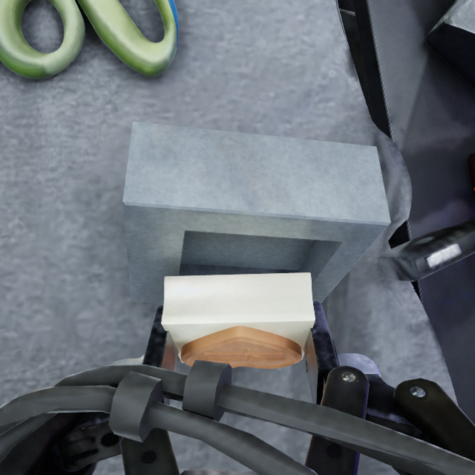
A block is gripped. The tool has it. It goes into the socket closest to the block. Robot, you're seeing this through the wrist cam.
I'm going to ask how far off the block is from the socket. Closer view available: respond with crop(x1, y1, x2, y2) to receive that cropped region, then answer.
crop(120, 170, 400, 450)
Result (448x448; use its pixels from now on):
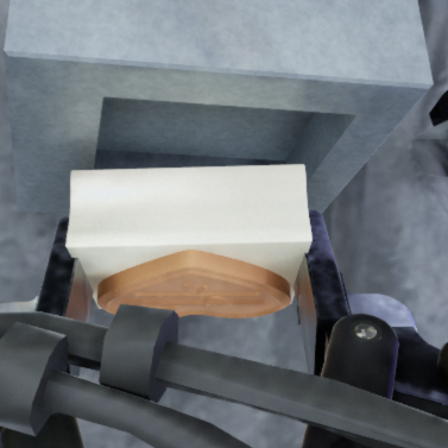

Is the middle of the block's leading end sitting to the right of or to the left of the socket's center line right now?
Left

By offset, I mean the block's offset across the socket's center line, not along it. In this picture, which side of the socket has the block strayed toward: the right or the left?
It has strayed toward the left.

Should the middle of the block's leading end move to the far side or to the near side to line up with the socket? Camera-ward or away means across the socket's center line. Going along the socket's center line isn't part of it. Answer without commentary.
Near side

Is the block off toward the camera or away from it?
away

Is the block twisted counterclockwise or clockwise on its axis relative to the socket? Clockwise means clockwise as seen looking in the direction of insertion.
Counterclockwise

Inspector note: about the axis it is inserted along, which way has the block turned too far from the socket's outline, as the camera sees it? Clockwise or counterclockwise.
counterclockwise

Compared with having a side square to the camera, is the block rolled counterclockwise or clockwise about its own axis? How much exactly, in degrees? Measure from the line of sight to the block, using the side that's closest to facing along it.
1 degree counterclockwise
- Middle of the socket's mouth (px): (209, 160)
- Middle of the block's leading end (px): (190, 209)
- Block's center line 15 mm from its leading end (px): (191, 268)
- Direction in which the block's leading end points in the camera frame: [-0.01, -0.87, 0.48]
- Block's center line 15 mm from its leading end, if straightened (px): (191, 268)
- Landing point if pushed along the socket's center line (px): (190, 189)
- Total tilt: 0 degrees
